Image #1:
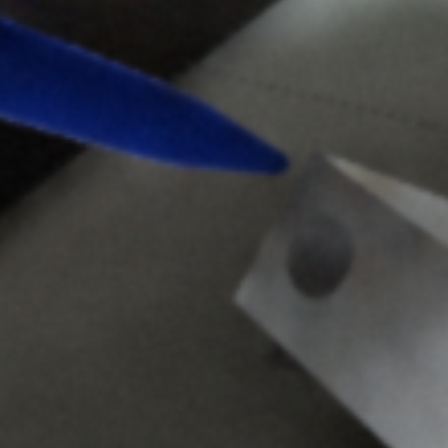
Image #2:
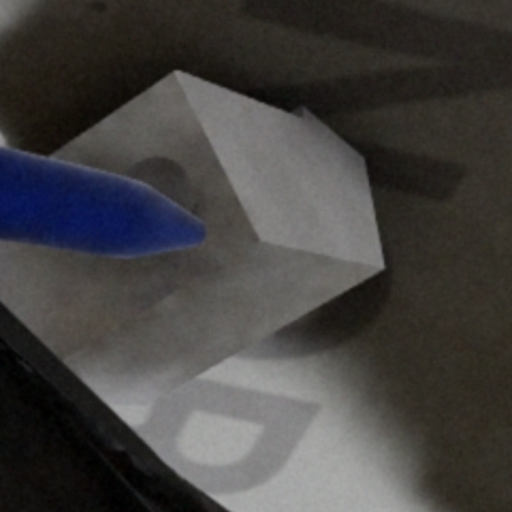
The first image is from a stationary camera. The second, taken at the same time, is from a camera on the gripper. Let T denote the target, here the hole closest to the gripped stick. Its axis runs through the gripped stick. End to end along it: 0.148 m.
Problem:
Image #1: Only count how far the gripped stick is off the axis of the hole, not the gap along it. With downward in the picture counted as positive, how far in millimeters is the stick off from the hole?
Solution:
-7 mm
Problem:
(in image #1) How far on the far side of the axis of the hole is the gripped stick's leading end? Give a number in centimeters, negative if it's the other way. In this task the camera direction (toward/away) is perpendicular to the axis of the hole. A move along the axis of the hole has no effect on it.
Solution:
+0.2
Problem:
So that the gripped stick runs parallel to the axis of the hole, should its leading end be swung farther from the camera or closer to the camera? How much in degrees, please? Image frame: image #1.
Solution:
0 degrees
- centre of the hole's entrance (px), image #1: (319, 256)
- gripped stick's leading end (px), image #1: (285, 165)
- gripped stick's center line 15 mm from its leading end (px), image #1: (154, 120)
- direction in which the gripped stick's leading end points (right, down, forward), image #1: [0.53, 0.16, 0.84]
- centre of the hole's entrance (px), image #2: (153, 202)
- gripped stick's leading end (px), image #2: (199, 233)
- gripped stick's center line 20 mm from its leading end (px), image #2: (80, 209)
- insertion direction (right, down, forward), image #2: [0.58, 0.11, 0.81]
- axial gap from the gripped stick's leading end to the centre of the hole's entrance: 0.5 cm
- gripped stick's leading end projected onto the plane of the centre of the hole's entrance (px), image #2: (225, 239)
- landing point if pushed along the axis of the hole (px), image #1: (321, 177)
